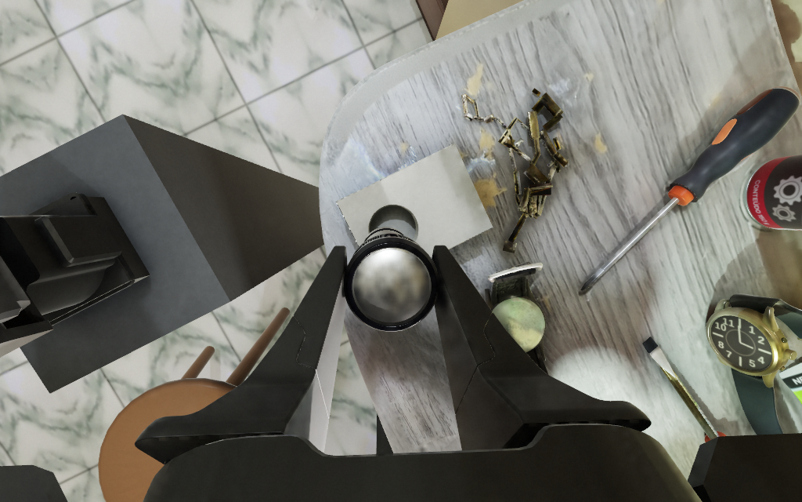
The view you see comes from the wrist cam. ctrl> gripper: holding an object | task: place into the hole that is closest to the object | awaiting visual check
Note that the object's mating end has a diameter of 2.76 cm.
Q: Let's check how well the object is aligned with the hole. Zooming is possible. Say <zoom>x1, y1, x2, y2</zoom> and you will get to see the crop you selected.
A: <zoom>280, 170, 450, 340</zoom>
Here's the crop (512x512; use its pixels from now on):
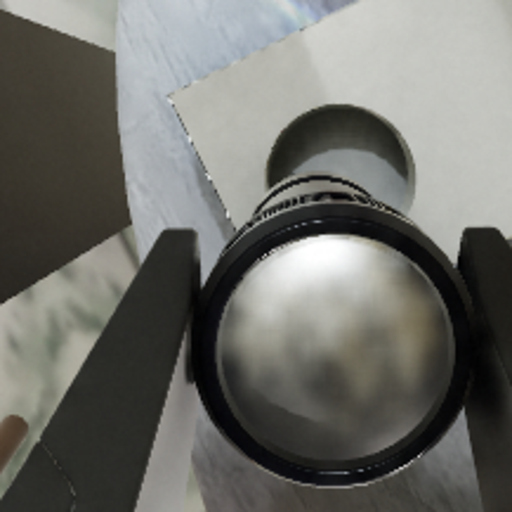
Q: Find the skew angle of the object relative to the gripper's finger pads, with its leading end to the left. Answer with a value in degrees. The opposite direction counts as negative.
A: -1
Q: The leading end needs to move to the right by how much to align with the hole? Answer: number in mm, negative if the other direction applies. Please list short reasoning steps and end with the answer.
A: Leading end at (318, 242), hole at (340, 180)
Gap along the axis ≈ 2.9 mm
Pushed straight in, it lands at (318, 241)
Its miss has a component of 22.8 px to the left
Scale that way ≈ 5.11 px/mm
Offset = 22.8 / 5.11 = 4.5 mm
So: 4.5
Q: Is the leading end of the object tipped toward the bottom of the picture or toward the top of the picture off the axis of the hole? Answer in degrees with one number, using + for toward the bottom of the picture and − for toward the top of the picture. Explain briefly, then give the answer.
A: Leading end at (318, 242)
50 mm back along its center line: (324, 279)
If it were straight, that would be at (323, 276)
The difference has a component of 3.7 px toward the bottom of the picture
At about 6.57 px/mm, that's 3.7 / 6.57 = 0.6 mm
Its back end leans asin(0.6 / 50) = 1° that way, so its leading end points toward the top of the picture
So: -1
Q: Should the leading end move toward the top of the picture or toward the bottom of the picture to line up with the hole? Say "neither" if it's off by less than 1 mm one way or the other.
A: Up
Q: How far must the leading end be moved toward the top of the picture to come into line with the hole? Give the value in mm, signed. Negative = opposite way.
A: 11.9
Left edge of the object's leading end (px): (246, 242)
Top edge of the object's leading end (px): (318, 170)
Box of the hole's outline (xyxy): [264, 103, 416, 255]
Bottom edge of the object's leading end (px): (318, 313)
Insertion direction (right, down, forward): [-0.05, -0.10, 0.99]
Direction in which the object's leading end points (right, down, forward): [-0.06, -0.11, 0.99]
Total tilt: 1°
